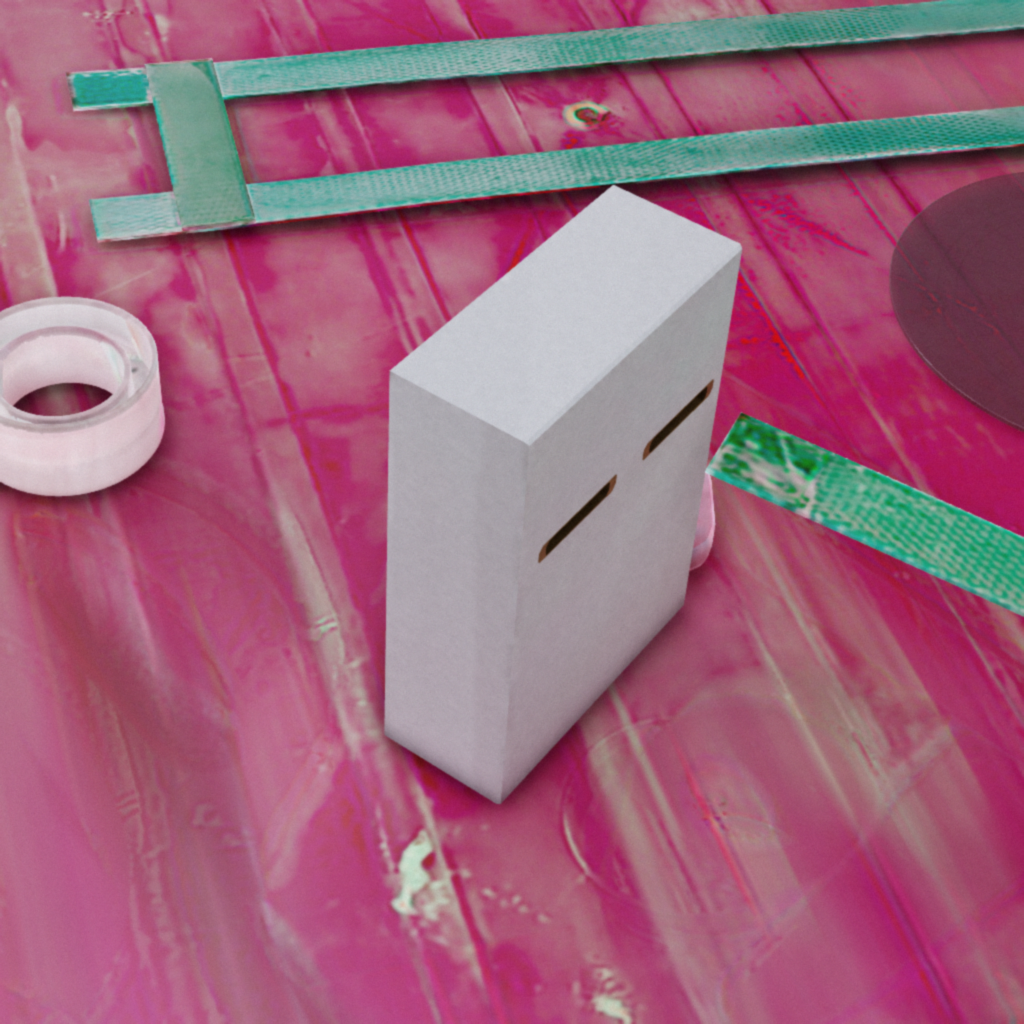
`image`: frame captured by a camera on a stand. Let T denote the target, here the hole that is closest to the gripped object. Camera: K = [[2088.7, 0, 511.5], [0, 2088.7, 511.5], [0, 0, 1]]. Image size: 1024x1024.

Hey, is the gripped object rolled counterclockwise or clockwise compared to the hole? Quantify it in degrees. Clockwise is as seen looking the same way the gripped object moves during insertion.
counterclockwise, 1°

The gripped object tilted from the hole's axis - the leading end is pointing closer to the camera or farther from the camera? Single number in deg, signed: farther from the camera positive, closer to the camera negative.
-12

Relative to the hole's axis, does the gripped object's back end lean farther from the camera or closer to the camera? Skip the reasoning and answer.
farther

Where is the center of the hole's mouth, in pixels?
(678, 419)

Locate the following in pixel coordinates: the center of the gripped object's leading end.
(723, 441)

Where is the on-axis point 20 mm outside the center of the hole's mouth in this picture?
(782, 471)

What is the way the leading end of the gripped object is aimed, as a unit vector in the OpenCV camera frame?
[-0.88, -0.44, 0.18]

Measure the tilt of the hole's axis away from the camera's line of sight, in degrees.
70°

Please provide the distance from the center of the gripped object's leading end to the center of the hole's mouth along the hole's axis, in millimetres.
8.7 mm

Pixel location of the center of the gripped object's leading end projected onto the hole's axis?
(723, 441)

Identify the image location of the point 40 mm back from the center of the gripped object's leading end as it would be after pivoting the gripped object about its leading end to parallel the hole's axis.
(939, 551)

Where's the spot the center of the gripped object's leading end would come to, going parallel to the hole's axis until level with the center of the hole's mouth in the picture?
(678, 419)
